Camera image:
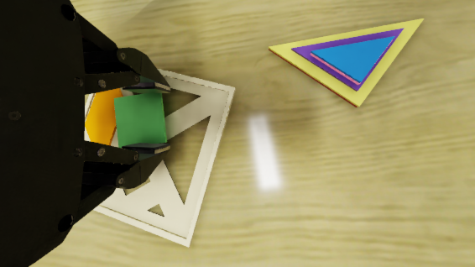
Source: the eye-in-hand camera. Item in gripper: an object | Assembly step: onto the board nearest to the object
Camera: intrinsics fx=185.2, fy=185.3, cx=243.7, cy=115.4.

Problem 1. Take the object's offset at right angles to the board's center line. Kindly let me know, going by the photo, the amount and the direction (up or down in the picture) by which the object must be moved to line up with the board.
Down, 19 mm
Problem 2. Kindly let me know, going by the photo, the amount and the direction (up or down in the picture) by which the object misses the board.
Up, 19 mm
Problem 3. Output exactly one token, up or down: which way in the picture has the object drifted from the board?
up
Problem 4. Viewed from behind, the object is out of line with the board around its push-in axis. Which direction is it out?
Counterclockwise
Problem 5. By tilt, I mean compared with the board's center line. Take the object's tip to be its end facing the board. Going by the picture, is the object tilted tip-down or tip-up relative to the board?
tip-up
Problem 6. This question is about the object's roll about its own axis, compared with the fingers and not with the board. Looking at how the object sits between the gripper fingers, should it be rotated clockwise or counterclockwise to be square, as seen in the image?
Clockwise
